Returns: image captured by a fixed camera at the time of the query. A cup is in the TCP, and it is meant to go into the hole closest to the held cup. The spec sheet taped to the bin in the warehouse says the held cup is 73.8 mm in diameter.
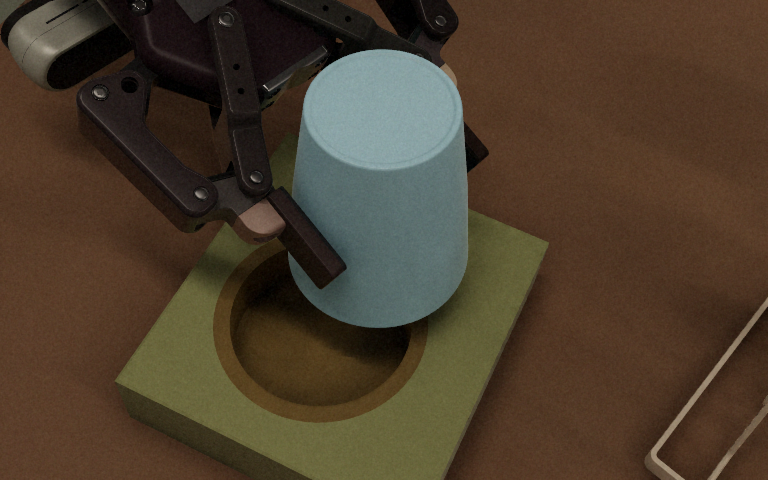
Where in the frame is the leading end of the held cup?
(378, 249)
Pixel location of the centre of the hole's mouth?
(321, 320)
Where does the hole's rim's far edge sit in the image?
(327, 242)
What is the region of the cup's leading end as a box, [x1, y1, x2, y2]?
[288, 177, 467, 328]
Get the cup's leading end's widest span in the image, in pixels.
179
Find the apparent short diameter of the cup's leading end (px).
151
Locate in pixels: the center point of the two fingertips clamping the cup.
(417, 234)
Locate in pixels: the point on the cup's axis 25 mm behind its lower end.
(379, 212)
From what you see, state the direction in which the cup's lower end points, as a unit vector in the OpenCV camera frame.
[-0.03, 0.56, 0.83]
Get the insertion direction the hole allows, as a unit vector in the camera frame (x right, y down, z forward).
[-0.06, 0.53, 0.84]
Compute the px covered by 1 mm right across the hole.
2.5
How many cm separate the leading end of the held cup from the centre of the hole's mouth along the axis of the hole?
1.92 cm
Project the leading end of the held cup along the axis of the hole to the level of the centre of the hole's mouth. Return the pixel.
(375, 272)
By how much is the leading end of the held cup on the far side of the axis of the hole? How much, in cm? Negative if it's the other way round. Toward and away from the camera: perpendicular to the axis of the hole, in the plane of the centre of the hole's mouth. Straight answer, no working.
2.37
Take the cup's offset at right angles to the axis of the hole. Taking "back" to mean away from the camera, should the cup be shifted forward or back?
forward
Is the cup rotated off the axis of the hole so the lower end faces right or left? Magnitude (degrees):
1.9 degrees right
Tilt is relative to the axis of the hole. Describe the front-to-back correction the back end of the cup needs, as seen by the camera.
Leaning toward the camera
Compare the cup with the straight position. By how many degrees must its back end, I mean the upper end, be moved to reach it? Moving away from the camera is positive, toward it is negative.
-1.8°
